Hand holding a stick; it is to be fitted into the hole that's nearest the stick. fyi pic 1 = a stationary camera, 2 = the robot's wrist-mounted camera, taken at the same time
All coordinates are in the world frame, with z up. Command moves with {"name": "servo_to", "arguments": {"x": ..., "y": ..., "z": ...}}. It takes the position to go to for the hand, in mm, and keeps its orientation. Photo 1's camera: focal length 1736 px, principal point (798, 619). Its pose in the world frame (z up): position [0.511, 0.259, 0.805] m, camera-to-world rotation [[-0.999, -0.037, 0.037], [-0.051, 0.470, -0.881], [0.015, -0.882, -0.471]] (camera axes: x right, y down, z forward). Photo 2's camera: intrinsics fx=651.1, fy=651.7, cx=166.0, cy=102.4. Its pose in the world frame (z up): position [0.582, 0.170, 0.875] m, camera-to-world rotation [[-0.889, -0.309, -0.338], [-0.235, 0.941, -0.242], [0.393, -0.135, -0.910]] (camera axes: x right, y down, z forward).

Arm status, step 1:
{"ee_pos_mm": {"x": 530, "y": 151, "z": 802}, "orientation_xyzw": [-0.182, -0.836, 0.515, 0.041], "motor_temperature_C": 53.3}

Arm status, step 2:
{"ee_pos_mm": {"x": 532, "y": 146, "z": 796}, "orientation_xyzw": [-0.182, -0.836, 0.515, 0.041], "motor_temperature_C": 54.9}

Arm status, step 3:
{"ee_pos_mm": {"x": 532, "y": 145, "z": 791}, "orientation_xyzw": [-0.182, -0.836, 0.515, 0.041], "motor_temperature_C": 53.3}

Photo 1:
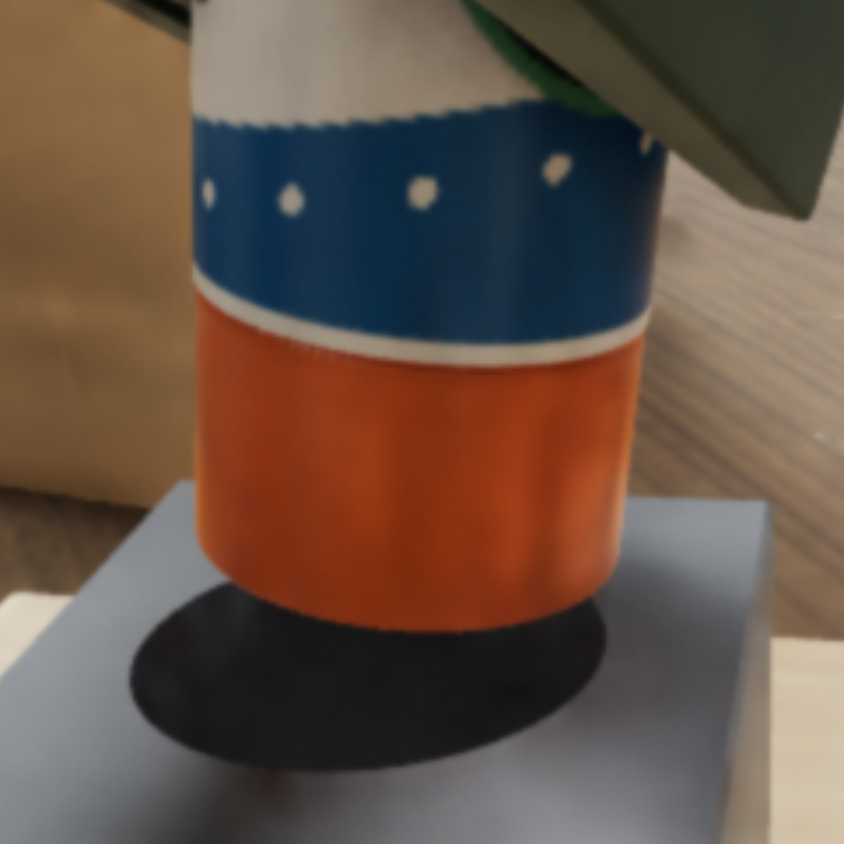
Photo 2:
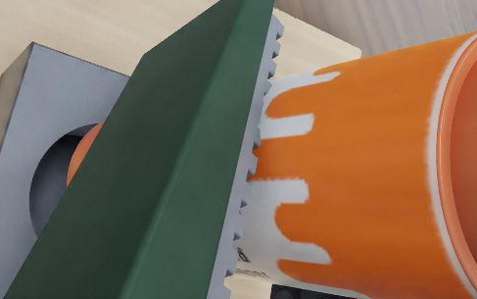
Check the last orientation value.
[-0.182, -0.836, 0.515, 0.041]
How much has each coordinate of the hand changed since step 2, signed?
{"x": 0, "y": -1, "z": -5}
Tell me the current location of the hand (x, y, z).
{"x": 532, "y": 145, "z": 791}
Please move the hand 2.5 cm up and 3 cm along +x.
{"name": "servo_to", "arguments": {"x": 562, "y": 145, "z": 816}}
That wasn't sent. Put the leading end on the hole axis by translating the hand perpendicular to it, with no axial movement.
{"name": "servo_to", "arguments": {"x": 534, "y": 149, "z": 791}}
